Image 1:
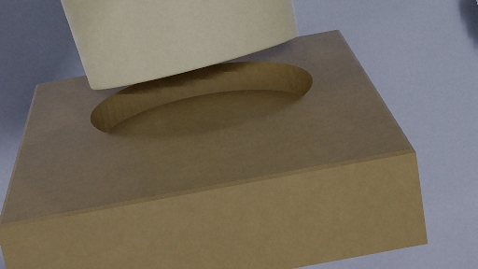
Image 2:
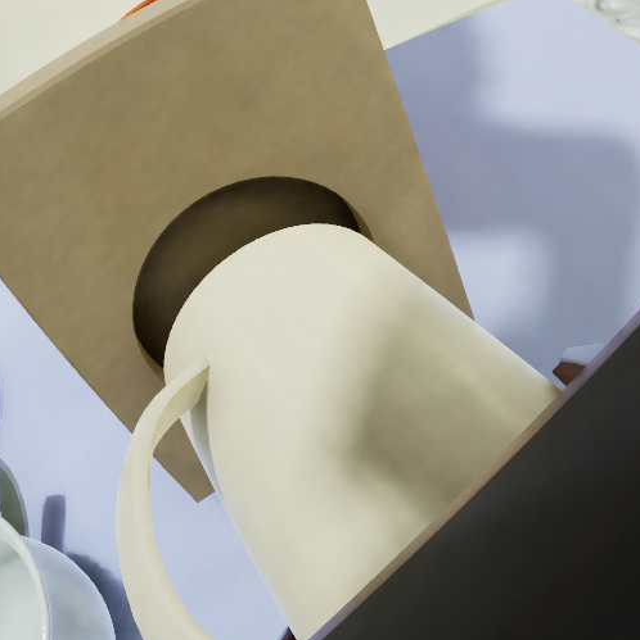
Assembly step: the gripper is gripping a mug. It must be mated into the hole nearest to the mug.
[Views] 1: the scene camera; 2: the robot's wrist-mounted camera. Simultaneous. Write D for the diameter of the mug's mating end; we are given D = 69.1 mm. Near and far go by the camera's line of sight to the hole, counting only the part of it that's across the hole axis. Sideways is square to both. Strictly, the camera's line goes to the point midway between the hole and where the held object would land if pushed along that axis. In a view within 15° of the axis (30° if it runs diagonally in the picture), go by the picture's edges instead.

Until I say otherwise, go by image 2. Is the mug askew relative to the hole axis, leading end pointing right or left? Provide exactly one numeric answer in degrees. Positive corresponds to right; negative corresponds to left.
-4
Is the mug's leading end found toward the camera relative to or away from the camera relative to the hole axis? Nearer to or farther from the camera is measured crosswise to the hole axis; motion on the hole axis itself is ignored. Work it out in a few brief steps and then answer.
Image 2: leading end at (282, 336), hole at (261, 301)
Image 1: leading end at (195, 61), hole at (201, 96)
Let g be the gap along the axis, d the offset away from image 2's camera, and s the offset to the right in image 2
s ≈ -0.4 mm
In image 2 it looks 10.8 mm out along the axis: 0.55 g + 0.83 d = 10.8
In image 1 it looks 11.4 mm out along the axis: 0.96 g + 0.29 d - 0.01 s = 11.4
Solving: g = 9.9 mm, d = 6.4 mm
Final answer: away
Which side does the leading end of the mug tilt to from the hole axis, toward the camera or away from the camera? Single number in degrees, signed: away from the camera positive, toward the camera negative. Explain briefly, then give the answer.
Leading end at (282, 336)
50 mm back along its center line: (390, 466)
If it were straight, that would be at (362, 454)
The difference has a component of 29.4 px away from the camera
At about 2.95 px/mm, that's 29.4 / 2.95 = 10.0 mm
Its rear end leans asin(10.0 / 50) = 12° that way, so its leading end points toward the camera
Final answer: -12
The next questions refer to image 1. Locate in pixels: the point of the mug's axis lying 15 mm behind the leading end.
(183, 15)
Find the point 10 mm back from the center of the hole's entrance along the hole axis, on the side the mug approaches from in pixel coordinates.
(195, 66)
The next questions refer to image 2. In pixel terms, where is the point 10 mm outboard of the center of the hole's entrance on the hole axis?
(273, 319)
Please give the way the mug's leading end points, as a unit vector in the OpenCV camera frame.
[-0.60, -0.61, 0.52]
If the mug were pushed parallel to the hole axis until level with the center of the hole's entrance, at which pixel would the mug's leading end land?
(271, 318)
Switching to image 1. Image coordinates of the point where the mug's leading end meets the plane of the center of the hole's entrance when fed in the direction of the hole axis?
(200, 91)
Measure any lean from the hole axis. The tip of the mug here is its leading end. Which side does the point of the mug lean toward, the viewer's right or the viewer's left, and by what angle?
The viewer's right, 4°
